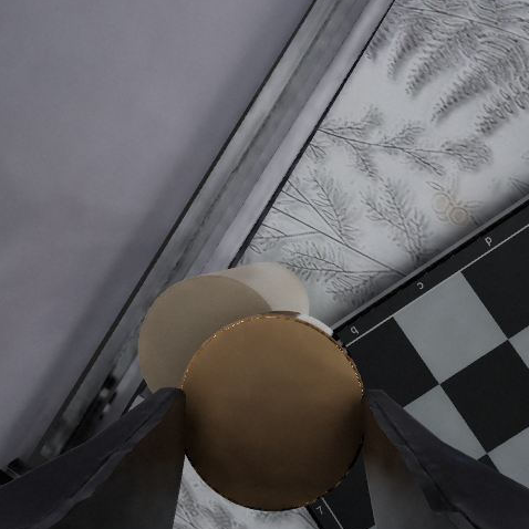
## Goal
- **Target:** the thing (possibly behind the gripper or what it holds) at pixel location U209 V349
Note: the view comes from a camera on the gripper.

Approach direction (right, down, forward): [0.10, 0.03, 0.99]
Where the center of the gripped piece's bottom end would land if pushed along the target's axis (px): (282, 385)
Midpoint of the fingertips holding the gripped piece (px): (270, 384)
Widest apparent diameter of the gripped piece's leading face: 156 px
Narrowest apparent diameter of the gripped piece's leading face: 151 px
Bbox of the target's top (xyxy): [137, 276, 282, 424]
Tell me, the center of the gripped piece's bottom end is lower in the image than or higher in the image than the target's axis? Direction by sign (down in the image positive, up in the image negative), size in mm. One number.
9.6
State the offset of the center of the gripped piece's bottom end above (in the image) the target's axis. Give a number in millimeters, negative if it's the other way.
-9.6
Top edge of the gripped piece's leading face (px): (282, 310)
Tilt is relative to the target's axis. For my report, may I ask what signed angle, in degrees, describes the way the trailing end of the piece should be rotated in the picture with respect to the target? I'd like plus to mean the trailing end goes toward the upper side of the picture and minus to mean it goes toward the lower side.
-5°
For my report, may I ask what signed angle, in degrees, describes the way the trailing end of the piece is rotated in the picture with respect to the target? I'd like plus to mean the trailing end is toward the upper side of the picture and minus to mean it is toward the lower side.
+5°
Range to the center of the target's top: 18.3 cm
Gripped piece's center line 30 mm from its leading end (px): (273, 406)
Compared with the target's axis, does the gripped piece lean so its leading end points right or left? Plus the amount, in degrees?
Left, 2°
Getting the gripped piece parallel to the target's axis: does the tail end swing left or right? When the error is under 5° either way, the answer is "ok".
ok
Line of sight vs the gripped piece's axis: 9°
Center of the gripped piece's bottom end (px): (281, 387)
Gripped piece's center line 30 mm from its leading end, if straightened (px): (268, 417)
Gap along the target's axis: 2.7 mm
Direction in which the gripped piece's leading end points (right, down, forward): [0.07, 0.11, 0.99]
